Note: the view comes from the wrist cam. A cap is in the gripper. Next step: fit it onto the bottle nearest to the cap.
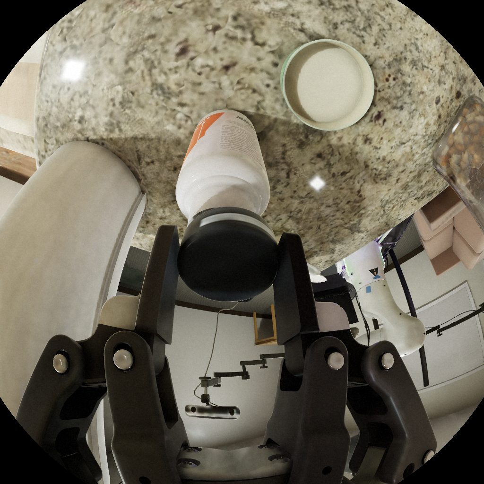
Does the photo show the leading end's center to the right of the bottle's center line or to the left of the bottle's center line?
right
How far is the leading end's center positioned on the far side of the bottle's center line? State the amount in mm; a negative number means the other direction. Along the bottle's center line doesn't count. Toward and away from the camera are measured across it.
1
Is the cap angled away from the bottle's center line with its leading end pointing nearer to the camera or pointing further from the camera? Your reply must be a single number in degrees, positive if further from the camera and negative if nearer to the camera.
18.0
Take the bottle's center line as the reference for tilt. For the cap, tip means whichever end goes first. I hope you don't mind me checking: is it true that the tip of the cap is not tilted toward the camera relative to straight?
Yes
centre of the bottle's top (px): (222, 232)
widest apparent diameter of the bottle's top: 70 px
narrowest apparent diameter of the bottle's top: 44 px
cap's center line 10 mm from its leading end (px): (229, 264)
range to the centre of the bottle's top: 8.9 cm
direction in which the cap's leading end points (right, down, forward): [-0.07, -0.59, 0.80]
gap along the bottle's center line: 8 mm
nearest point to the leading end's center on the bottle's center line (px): (221, 247)
